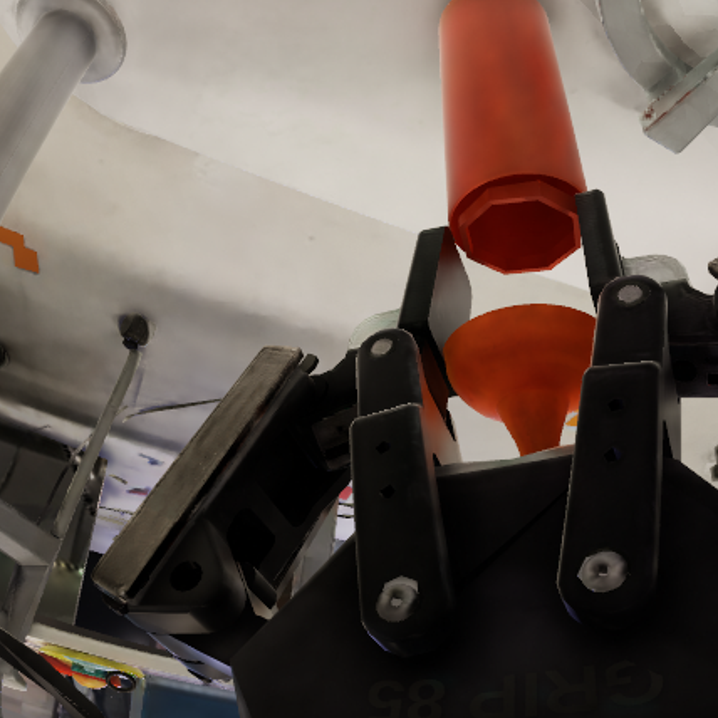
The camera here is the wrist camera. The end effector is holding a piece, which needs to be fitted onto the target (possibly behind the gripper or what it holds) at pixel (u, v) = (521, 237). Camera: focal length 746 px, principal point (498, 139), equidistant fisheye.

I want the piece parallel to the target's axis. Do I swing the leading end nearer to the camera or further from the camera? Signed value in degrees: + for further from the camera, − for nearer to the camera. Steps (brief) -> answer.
If it were straight, the piece would be seen about 59° from end-on
It's seen about 56° from end-on
Its back end leans 59 - 56 = 3° nearer to the camera, so its leading end points further from the camera
So: -3
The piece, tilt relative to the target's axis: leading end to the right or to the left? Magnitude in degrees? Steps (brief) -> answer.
Leading end at (527, 352)
20 mm back along its center line: (533, 436)
If it were straight, that would be at (530, 439)
The difference has a component of 2.4 px to the right
At about 5.19 px/mm, that's 2.4 / 5.19 = 0.5 mm
Its back end leans asin(0.5 / 20) = 1° that way, so its leading end points to the left
So: Left, 1°
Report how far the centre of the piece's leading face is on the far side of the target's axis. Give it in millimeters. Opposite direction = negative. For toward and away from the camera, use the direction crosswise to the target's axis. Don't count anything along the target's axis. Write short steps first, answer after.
Leading end at (527, 352), target at (521, 237)
Gap along the axis ≈ 30.6 mm
Pushed straight on, it lands at (522, 239)
Its miss has a component of 2.1 px further from the camera
Scale that way ≈ 2.71 px/mm
Offset = 2.1 / 2.71 = 0.8 mm
So: 0.8
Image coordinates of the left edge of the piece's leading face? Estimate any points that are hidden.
(442, 357)
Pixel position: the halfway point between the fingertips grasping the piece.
(519, 241)
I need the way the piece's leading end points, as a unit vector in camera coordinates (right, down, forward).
[-0.04, -0.64, 0.77]
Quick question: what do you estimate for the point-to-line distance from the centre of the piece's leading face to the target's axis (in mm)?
0.8 mm
